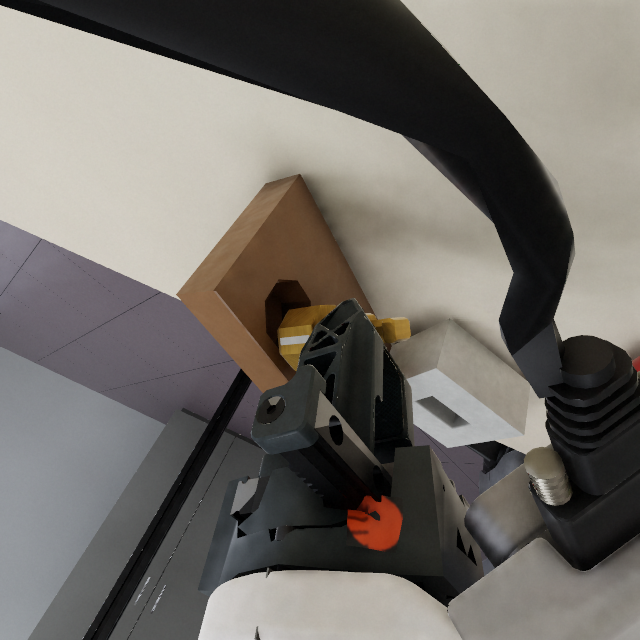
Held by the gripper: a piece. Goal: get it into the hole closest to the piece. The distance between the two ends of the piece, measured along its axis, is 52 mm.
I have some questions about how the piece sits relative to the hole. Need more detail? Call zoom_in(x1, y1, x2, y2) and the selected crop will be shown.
zoom_in(210, 210, 410, 410)
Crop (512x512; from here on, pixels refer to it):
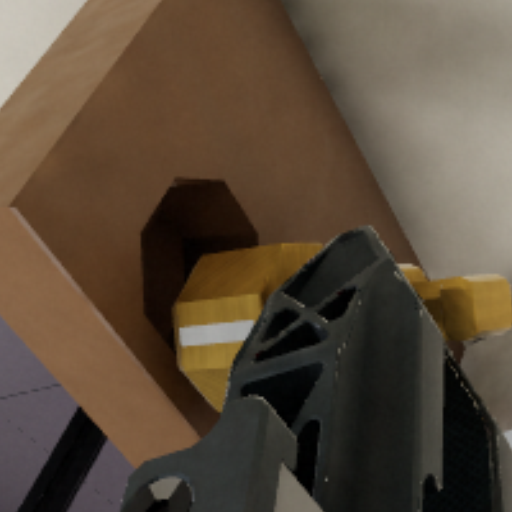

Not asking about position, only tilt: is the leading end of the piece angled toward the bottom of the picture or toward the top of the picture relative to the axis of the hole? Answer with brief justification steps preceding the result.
Leading end at (216, 332)
50 mm back along its center line: (484, 305)
If it were straight, that would be at (487, 330)
The difference has a component of 25.0 px toward the top of the picture
At about 6.93 px/mm, that's 25.0 / 6.93 = 3.6 mm
Its rear end leans asin(3.6 / 50) = 4° that way, so its leading end points toward the bottom of the picture
Final answer: Down

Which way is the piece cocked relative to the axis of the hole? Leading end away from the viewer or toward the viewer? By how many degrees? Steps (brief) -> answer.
If it were straight, the piece would be seen about 51° from end-on
It's seen about 51° from end-on
Its rear end leans 51 - 51 = 0°
Final answer: 0°

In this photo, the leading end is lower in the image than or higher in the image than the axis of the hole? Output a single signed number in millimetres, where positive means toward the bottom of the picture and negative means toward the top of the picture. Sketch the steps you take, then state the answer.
Leading end at (216, 332), hole at (204, 271)
Gap along the axis ≈ 2.1 mm
Pushed straight in, it lands at (207, 332)
Its miss has a component of 61.8 px toward the bottom of the picture
Scale that way ≈ 5.84 px/mm
Offset = 61.8 / 5.84 = 10.6 mm
Final answer: 10.6
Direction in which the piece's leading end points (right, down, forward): [-0.81, 0.10, 0.58]
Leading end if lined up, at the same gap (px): (214, 270)
